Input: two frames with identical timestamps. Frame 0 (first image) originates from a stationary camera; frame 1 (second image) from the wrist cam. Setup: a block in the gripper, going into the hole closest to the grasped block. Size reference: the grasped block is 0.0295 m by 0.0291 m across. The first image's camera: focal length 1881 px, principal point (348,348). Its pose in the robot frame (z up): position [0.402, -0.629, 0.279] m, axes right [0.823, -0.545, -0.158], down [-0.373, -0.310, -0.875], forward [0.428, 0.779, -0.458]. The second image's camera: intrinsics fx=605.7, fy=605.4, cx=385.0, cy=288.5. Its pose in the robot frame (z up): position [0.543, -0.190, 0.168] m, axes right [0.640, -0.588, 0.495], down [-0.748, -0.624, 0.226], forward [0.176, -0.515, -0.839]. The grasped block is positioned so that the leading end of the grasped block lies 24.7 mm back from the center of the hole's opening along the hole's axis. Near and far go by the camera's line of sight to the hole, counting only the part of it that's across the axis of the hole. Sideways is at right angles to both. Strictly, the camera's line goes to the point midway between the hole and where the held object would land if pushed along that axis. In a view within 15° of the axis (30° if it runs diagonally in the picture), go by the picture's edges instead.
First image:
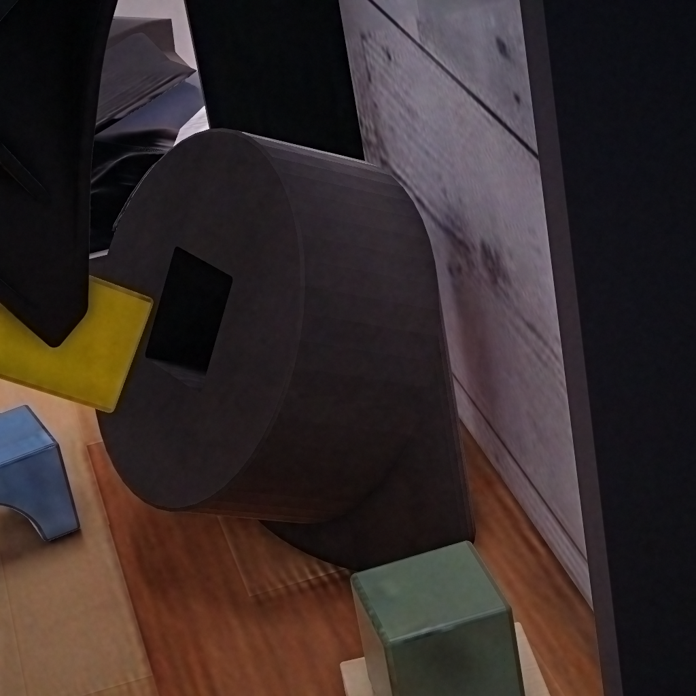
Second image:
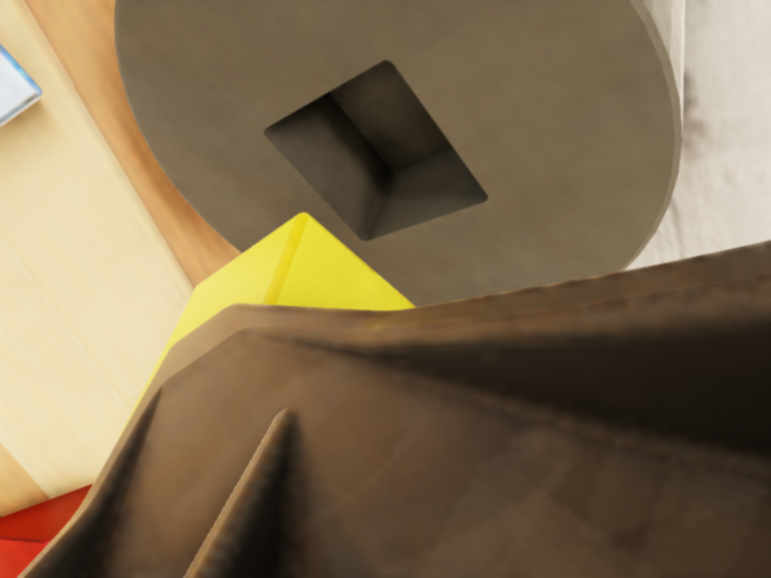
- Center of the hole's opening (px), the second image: (373,164)
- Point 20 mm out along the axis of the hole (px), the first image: (120,307)
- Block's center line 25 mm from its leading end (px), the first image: (20,315)
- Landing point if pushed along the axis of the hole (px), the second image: (359,202)
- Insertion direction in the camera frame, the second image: [0.30, -0.76, 0.58]
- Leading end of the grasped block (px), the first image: (105,344)
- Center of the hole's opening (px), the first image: (187,318)
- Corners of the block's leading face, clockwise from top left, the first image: (97,277), (157,299), (114,415), (56,387)
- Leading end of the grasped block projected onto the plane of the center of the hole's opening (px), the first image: (190,357)
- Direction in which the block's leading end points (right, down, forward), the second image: [0.16, -0.73, 0.67]
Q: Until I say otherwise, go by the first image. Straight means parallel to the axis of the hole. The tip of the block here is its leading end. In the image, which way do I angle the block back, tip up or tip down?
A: Tip up
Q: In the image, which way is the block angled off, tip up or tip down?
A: Tip down
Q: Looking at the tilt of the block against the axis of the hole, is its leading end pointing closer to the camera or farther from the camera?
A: Farther
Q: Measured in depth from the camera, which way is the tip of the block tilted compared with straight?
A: Away from the camera
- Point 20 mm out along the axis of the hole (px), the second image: (335,245)
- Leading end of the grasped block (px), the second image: (312,301)
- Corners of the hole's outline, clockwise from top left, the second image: (260,131), (388,57), (491,199), (363,242)
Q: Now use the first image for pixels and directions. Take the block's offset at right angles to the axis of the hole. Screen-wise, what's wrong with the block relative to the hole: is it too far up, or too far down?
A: It's too far down on the screen.
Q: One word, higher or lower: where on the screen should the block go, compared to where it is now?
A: higher
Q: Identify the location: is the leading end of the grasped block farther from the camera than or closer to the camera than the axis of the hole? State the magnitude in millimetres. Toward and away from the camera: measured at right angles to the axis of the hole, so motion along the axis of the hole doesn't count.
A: Closer, 3.9 mm
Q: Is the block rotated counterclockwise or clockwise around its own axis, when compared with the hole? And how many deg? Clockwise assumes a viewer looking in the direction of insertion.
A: Counterclockwise, 6.1 degrees
